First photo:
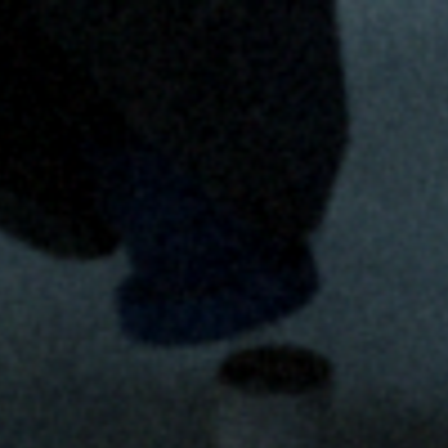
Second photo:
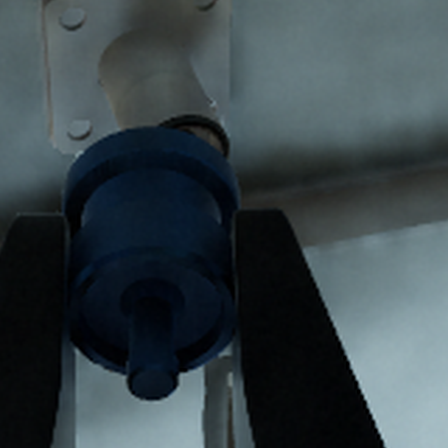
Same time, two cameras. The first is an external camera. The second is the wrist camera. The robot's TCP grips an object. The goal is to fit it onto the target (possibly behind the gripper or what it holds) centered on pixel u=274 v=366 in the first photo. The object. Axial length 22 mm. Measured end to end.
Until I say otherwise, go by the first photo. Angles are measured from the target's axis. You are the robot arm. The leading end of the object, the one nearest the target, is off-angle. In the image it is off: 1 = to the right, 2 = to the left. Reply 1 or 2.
1

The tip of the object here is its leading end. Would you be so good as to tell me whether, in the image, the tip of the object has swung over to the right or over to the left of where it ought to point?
It has swung 12.7° over to the right.

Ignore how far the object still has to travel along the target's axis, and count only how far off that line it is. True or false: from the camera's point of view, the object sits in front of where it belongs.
False

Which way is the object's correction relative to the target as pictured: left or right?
Right

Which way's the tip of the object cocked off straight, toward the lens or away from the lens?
Toward
